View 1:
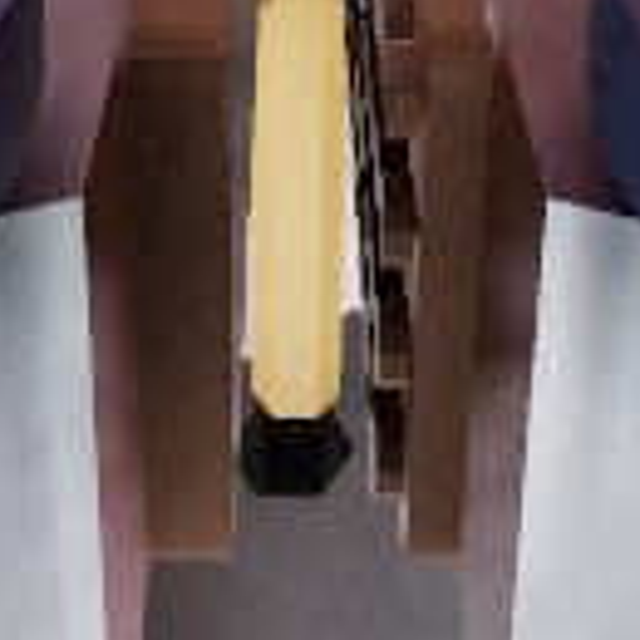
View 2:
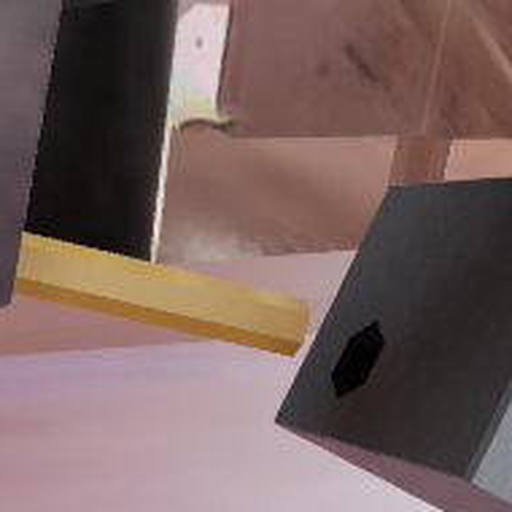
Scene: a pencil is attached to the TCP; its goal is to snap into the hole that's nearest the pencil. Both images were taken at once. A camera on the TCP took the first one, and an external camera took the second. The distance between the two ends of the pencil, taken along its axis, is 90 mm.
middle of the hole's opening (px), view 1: (291, 447)
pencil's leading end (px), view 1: (296, 391)
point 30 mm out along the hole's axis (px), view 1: (287, 195)
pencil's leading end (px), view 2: (300, 328)
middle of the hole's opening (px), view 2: (357, 360)
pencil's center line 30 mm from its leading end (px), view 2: (30, 265)
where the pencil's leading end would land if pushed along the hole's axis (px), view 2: (355, 358)
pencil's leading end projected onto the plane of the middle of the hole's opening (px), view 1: (296, 446)

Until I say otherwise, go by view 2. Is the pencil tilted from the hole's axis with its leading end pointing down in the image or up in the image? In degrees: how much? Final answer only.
up, 15 deg

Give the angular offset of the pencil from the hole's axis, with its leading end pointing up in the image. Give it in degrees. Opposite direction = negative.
15

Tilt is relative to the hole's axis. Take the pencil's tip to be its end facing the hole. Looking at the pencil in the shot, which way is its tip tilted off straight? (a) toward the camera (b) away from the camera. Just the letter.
a

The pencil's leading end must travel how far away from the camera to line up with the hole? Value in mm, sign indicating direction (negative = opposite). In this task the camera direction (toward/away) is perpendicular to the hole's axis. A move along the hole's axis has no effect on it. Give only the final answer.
-0.5

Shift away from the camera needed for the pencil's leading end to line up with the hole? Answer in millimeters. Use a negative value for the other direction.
-0.5

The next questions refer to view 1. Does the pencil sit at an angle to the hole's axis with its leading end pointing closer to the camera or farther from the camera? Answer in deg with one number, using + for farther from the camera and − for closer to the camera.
-16

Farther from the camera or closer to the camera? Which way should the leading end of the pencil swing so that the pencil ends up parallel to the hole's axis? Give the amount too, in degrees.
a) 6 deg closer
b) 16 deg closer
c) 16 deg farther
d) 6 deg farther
c

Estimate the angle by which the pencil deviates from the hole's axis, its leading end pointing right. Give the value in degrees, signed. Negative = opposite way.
-1
